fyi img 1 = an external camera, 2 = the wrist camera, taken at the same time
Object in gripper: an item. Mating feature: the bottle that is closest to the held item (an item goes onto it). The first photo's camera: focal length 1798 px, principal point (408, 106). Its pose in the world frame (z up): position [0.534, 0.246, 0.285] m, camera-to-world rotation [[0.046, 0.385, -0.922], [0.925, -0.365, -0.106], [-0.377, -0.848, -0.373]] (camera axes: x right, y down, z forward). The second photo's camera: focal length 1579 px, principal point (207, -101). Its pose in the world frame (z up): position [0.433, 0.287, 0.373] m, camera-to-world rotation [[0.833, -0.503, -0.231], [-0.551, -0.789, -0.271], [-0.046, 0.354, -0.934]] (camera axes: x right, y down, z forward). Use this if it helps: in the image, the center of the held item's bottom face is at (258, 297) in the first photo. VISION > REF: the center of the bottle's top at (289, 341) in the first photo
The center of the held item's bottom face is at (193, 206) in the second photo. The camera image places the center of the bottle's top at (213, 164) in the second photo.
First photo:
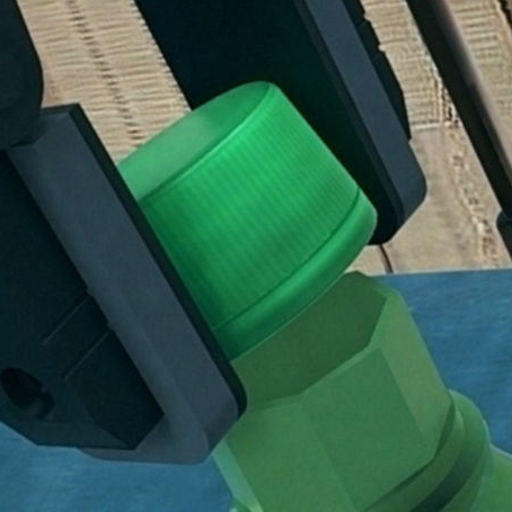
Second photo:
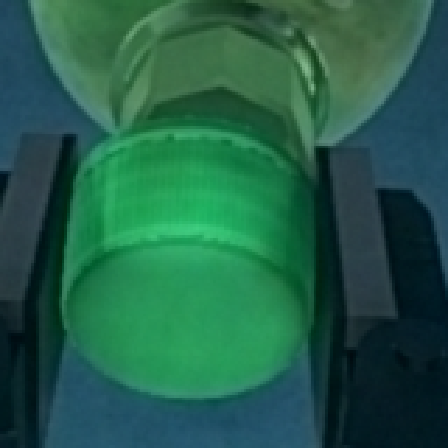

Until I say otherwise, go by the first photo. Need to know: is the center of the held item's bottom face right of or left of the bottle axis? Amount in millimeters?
0.7 mm left
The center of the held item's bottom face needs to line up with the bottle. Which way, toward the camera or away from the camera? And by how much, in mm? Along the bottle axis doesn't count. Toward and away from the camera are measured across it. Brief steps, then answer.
The first photo: leading end at (258, 297), bottle at (289, 341)
The second photo: leading end at (193, 206), bottle at (213, 164)
Let g be the gap along the axis, d the offset away from the first photo's camera, and s the offset to the right in the first photo
s ≈ -0.7 mm
In the first photo it looks 5.6 mm out along the axis: 0.89 g + 0.45 d = 5.6
In the second photo it looks -2.0 mm across the axis (right is positive): -0.62 d - 0.78 s = -2.0
Solving: g = 4.2 mm, d = 4.1 mm
=> 4.1 mm toward
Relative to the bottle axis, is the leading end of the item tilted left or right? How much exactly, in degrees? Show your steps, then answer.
Leading end at (258, 297)
10 mm back along its center line: (203, 222)
If it were straight, that would be at (219, 218)
The difference has a component of 16.2 px left
At about 9.73 px/mm, that's 16.2 / 9.73 = 1.7 mm
Its back end leans asin(1.7 / 10) = 10° that way, so its leading end points right
=> 10° right
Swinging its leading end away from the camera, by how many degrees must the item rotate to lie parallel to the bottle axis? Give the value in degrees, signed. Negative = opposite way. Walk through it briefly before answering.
If it were straight, the item would be seen about 65° from end-on
It's seen about 75° from end-on
Its back end leans 75 - 65 = 10° away from the camera, so its leading end points toward the camera
=> 10
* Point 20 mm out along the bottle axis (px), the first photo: (208, 182)
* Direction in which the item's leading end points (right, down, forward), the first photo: [0.56, 0.80, 0.22]
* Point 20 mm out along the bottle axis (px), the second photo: (206, 254)
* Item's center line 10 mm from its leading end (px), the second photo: (189, 267)
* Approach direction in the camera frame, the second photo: [0.05, -0.35, 0.93]
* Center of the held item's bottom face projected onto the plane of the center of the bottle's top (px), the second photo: (195, 188)
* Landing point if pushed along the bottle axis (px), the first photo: (275, 329)
